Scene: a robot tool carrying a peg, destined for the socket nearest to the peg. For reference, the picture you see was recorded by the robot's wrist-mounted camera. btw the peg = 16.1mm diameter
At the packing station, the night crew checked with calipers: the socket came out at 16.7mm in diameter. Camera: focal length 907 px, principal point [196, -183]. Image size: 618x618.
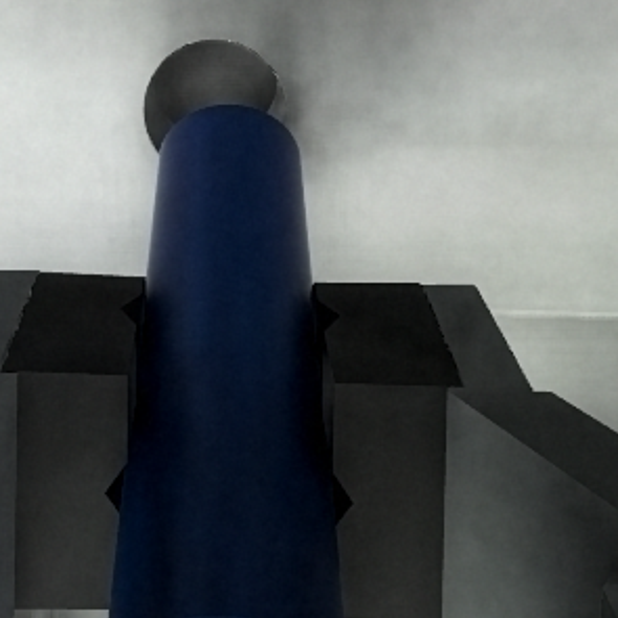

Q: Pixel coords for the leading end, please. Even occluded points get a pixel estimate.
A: [229, 159]
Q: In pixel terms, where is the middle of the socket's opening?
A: [214, 110]
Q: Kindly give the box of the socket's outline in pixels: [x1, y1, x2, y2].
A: [145, 41, 283, 181]
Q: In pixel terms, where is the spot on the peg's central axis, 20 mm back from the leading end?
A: [228, 310]
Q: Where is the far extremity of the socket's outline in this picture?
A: [215, 181]
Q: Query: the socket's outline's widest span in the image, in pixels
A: 141
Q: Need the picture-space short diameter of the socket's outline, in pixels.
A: 138
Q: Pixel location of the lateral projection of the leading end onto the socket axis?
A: [214, 124]
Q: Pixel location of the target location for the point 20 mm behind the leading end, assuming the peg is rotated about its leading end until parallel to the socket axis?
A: [232, 242]
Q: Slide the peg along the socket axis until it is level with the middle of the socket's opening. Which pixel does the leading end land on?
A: [229, 144]
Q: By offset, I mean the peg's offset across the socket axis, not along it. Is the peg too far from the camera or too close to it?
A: Too far from the camera, by 4.1 mm.
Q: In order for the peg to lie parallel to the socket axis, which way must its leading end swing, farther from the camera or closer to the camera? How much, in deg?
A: 21 degrees farther
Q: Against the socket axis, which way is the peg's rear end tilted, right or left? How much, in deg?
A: 1 degree left
